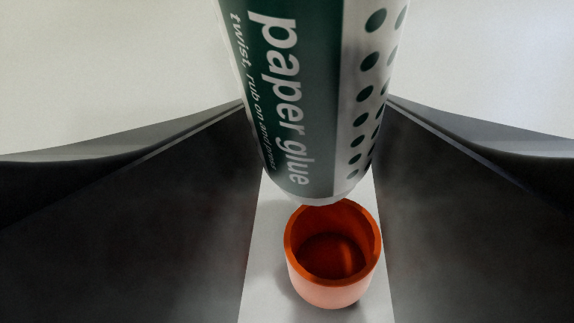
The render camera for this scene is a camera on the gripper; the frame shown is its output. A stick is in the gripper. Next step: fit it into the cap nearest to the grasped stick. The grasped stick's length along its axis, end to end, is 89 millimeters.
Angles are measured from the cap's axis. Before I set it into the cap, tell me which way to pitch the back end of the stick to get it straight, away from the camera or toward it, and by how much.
Away from the camera by 7.6°

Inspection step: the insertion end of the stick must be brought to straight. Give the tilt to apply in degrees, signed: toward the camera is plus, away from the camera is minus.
7.6°

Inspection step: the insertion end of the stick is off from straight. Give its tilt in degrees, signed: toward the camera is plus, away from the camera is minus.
-7.6°

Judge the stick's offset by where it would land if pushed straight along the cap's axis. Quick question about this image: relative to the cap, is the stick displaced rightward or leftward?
It's displaced leftward.

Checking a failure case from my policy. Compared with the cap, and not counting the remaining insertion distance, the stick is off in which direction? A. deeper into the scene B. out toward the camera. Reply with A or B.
A
